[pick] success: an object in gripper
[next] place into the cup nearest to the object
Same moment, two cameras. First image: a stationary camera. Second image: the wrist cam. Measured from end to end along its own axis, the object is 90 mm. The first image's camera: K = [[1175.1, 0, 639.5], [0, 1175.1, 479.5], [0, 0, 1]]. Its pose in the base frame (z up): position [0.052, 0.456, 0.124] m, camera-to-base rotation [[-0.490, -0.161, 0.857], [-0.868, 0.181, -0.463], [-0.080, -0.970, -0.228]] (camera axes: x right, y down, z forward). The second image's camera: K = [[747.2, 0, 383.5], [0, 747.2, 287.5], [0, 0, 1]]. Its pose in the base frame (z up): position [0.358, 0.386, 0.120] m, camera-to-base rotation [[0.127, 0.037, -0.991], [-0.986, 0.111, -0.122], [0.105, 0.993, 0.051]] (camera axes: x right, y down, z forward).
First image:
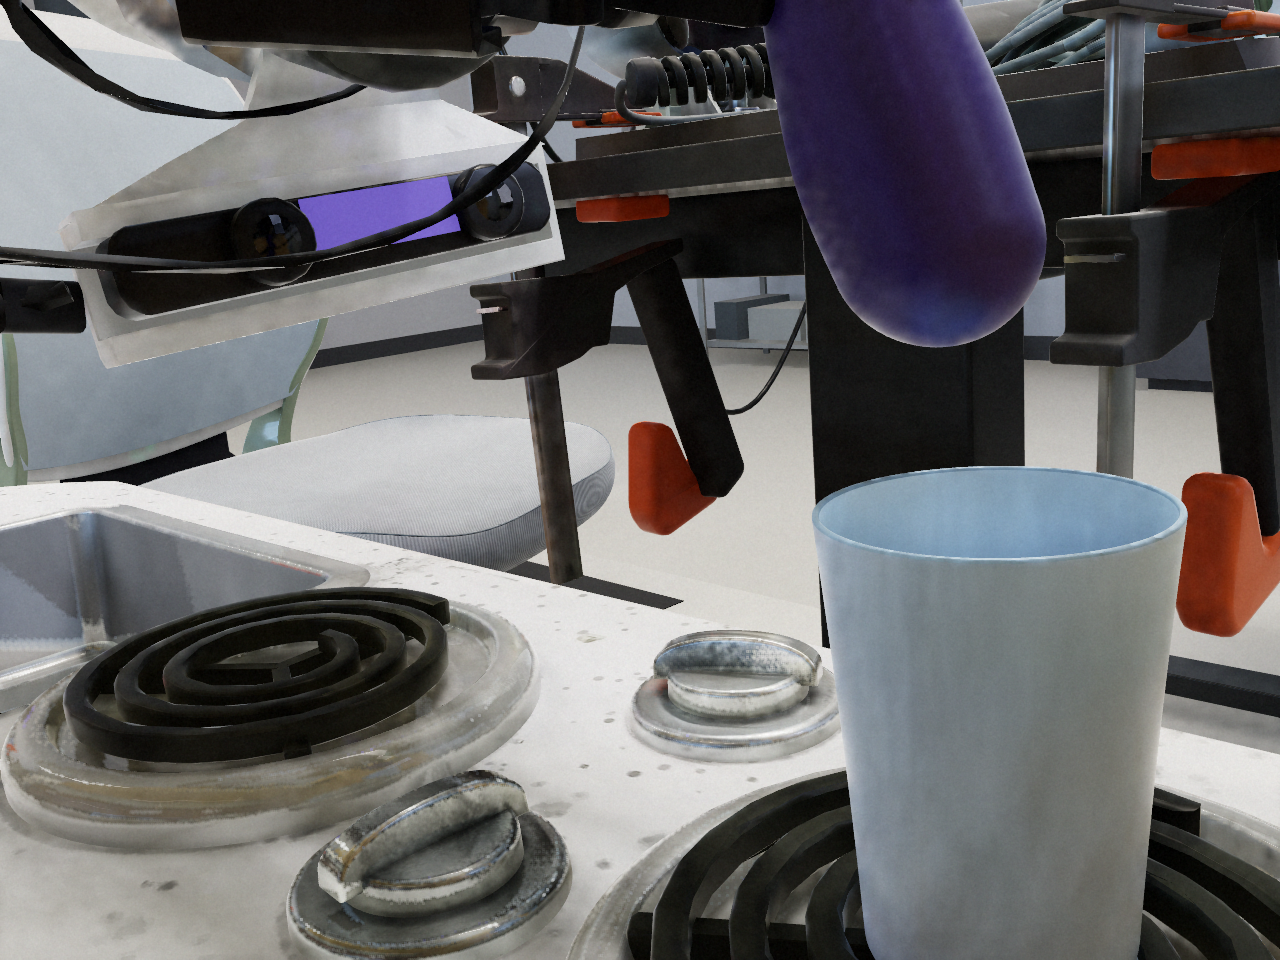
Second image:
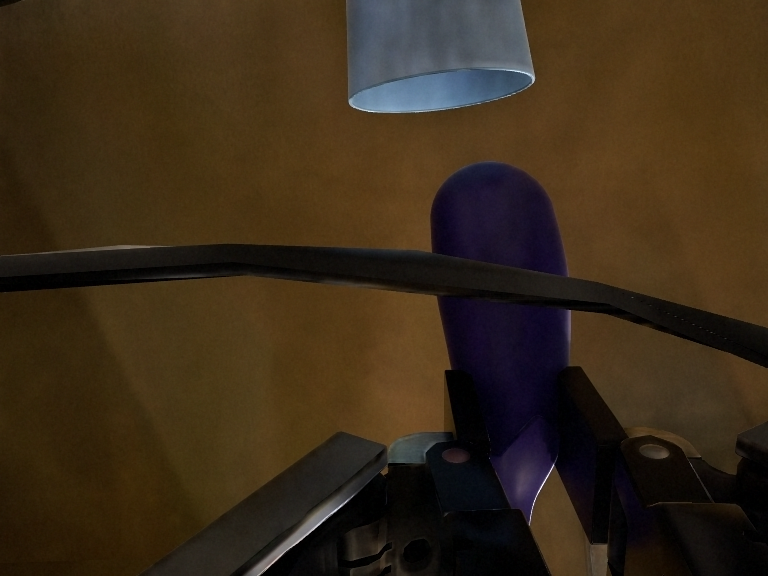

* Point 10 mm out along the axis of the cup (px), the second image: [444, 131]
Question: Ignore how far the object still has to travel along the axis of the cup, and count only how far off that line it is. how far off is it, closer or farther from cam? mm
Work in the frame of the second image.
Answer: closer, 8.0 mm
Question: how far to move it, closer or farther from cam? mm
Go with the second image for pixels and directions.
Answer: farther, 8.0 mm
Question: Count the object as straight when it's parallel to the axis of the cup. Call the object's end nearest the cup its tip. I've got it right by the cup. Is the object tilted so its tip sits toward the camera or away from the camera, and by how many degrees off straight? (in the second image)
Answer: Tip away from the camera, 21°
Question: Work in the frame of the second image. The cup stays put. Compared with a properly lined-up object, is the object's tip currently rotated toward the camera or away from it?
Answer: The tip is rotated 21° away from the camera.
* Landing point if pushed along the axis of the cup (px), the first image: [973, 485]
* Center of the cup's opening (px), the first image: [991, 506]
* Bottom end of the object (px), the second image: [483, 167]
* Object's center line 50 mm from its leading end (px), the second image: [509, 363]
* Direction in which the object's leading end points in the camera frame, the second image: [-0.08, -0.95, 0.30]
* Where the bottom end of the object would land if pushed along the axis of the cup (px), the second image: [475, 82]
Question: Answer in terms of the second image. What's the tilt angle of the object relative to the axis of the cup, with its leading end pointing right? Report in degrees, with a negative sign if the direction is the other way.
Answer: -1
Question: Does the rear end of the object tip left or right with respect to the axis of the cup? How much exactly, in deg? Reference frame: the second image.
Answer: Right, 1°
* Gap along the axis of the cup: 21.0 mm
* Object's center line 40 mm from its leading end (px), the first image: [883, 77]
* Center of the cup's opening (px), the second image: [441, 93]
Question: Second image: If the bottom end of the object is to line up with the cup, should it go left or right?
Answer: Left
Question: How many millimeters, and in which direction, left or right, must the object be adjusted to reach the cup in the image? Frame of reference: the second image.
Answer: 8.8 mm, left
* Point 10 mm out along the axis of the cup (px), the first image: [990, 434]
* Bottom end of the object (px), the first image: [971, 341]
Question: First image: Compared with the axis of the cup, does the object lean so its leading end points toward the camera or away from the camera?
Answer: Toward
